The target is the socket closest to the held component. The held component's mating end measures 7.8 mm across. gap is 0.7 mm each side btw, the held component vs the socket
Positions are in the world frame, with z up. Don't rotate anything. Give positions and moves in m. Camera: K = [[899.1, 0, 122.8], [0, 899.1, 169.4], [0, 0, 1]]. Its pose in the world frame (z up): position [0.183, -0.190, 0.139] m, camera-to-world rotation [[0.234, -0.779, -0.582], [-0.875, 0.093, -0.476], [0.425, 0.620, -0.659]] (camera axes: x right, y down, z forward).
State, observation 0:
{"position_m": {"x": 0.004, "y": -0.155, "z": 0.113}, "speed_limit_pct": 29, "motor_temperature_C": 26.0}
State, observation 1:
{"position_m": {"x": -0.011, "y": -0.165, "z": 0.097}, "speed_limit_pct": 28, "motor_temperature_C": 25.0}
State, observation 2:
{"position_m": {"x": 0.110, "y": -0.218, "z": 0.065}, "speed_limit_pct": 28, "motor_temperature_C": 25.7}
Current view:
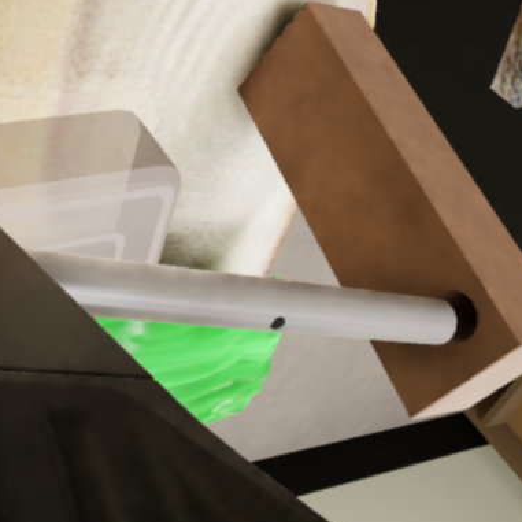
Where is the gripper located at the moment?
{"x": 0.110, "y": -0.218, "z": 0.065}
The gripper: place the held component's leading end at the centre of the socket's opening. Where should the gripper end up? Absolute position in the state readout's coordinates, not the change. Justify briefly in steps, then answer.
Now at {"x": 0.110, "y": -0.218, "z": 0.065}
Move by {"x": -0.002, "y": -0.006, "z": -0.002}
x: 0.110 - 0.002 = 0.108
y: -0.218 - 0.006 = -0.224
z: 0.065 - 0.002 = 0.063
So: {"x": 0.108, "y": -0.224, "z": 0.063}
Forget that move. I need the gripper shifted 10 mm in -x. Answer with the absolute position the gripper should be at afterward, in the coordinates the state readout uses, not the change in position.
{"x": 0.100, "y": -0.218, "z": 0.065}
